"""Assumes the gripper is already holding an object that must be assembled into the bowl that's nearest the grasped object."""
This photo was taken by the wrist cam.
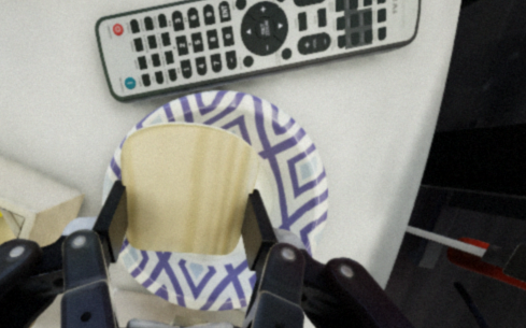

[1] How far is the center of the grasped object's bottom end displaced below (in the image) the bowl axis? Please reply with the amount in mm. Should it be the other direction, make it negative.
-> -18.7

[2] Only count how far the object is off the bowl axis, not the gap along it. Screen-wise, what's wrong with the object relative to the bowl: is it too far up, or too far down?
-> It's too far up on the screen.

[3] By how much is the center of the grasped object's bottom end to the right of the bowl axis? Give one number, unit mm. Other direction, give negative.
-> -20.1

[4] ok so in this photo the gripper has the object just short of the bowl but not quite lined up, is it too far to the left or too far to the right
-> too far to the left

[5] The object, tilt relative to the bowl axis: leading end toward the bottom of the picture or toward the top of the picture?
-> up

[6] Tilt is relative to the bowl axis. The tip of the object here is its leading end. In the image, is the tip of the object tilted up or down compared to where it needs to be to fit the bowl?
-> up

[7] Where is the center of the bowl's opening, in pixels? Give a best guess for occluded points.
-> (217, 213)

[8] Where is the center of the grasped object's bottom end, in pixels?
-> (187, 191)

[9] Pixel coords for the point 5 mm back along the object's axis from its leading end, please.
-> (187, 194)

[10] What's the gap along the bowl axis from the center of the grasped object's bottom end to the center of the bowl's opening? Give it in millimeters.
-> 23.4 mm

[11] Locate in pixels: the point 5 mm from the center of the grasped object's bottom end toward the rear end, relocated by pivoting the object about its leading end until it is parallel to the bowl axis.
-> (187, 192)

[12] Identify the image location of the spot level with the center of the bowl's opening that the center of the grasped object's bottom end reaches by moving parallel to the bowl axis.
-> (186, 185)
